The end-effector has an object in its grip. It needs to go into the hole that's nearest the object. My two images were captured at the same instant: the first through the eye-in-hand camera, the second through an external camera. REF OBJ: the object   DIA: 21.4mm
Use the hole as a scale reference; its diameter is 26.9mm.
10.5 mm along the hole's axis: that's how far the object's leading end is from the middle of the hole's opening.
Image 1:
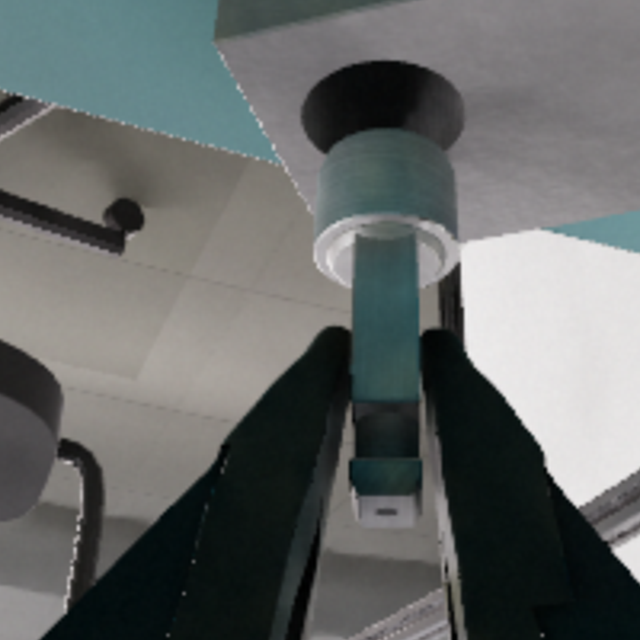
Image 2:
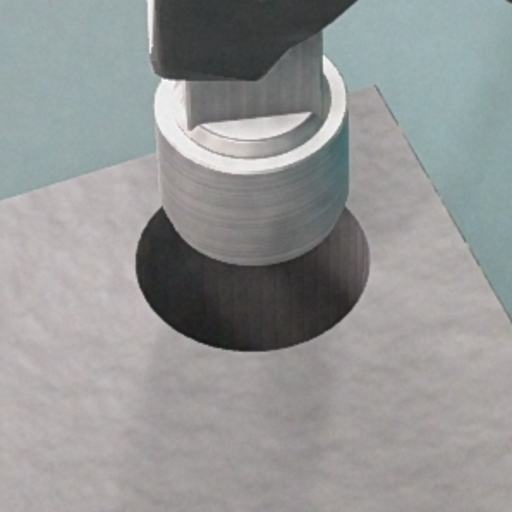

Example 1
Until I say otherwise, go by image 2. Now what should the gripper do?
It's lined up and straight, so push it straight in.
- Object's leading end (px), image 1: (386, 167)
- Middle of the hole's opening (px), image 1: (383, 118)
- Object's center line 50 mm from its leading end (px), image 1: (386, 469)
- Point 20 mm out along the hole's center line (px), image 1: (385, 217)
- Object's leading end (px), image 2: (254, 201)
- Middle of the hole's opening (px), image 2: (252, 260)
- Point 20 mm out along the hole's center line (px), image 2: (250, 143)
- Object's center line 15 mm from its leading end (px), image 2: (251, 110)
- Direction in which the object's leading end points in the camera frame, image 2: [0.04, 0.65, 0.76]
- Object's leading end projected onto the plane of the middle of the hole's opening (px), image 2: (255, 262)
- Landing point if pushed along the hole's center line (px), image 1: (385, 117)
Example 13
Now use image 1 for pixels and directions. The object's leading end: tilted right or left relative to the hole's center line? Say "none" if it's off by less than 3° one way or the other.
none
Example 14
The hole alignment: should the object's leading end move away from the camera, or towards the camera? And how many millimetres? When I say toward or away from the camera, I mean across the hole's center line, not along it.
Away, 0.3 mm
